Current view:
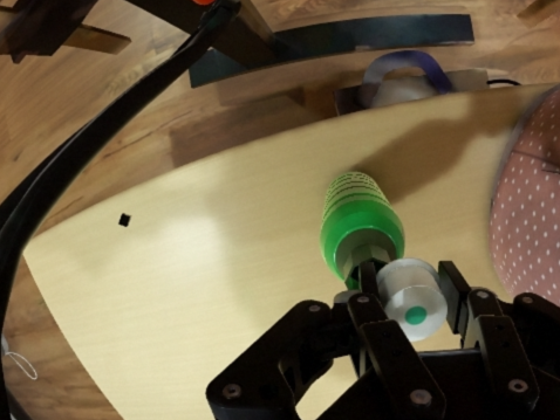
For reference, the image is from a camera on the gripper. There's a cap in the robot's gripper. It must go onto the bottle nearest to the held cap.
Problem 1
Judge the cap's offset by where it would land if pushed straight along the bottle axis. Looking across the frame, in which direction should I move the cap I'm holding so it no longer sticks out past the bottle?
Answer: To the left.

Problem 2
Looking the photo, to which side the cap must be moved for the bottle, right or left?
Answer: Left

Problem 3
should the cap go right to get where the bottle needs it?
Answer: no
